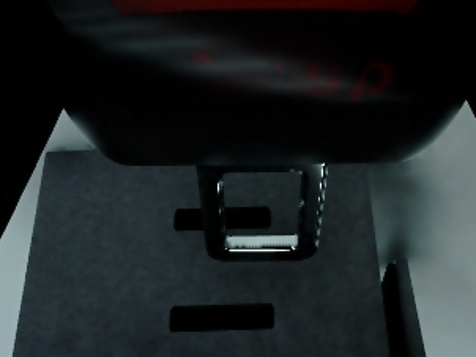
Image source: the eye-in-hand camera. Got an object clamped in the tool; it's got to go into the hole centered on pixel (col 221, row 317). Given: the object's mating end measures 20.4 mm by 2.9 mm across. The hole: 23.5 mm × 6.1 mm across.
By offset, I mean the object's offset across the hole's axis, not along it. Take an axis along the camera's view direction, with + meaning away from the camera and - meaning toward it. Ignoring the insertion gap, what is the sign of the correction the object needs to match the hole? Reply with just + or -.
+

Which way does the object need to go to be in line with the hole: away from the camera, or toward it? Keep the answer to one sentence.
It needs to go away from the camera.

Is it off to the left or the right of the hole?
right

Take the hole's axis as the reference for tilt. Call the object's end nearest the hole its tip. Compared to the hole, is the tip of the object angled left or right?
Left.

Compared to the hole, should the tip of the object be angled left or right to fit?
Right.

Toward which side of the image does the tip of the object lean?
Left

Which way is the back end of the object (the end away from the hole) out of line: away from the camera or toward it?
Away from the camera
